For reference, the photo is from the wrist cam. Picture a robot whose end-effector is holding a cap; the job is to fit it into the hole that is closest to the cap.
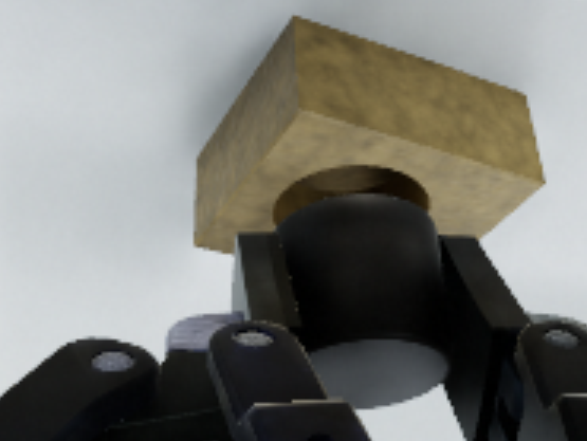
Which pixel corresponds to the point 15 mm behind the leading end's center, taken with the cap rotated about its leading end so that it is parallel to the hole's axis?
[357, 317]
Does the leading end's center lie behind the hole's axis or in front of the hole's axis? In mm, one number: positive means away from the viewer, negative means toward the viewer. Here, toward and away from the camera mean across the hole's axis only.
-14
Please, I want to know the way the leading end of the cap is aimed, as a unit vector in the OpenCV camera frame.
[0.02, -0.83, 0.56]
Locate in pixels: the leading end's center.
[352, 242]
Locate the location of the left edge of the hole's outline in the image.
[271, 218]
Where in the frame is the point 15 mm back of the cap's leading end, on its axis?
[359, 316]
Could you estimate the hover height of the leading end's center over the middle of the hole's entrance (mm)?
15
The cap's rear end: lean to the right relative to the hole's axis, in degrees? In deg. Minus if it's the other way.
1
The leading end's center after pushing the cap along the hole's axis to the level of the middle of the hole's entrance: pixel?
[347, 170]
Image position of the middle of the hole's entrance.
[351, 212]
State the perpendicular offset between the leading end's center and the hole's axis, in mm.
14
